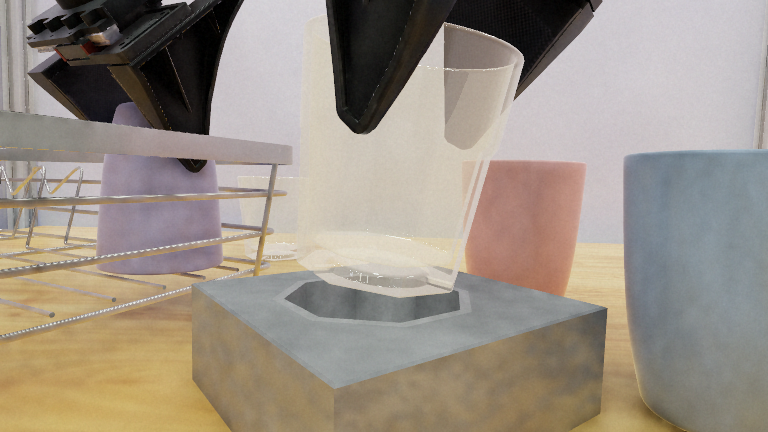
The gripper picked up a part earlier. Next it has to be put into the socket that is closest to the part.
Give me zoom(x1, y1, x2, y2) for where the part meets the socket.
zoom(220, 82, 570, 432)
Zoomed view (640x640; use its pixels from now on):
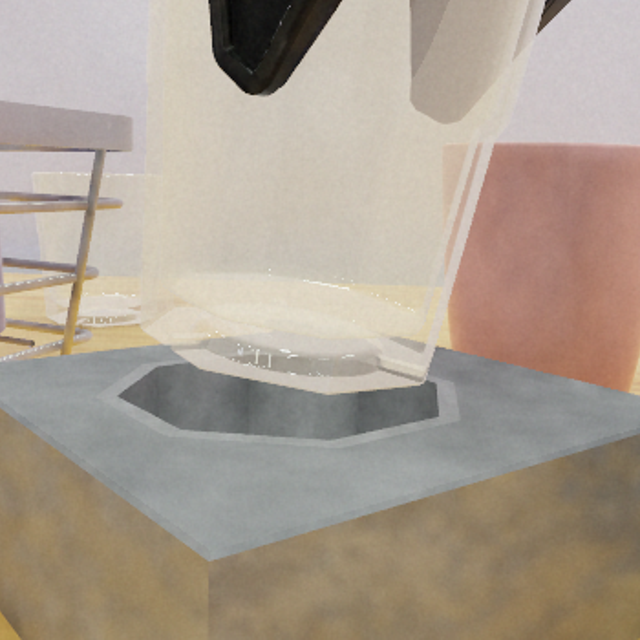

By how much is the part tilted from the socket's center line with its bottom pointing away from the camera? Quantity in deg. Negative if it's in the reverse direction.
4

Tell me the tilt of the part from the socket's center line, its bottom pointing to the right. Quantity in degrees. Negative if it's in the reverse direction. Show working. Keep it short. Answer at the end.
Bottom at (288, 342)
50 mm back along its center line: (323, 124)
If it were straight, that would be at (293, 122)
The difference has a component of 29.2 px to the right
At about 4.52 px/mm, that's 29.2 / 4.52 = 6.5 mm
Its back end leans asin(6.5 / 50) = 7° that way, so its bottom points to the left
Answer: -7
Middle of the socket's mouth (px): (284, 389)
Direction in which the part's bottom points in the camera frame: [-0.16, 0.98, 0.16]
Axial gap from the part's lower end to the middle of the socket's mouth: 10.8 mm
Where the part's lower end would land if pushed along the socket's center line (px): (287, 389)
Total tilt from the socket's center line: 9°
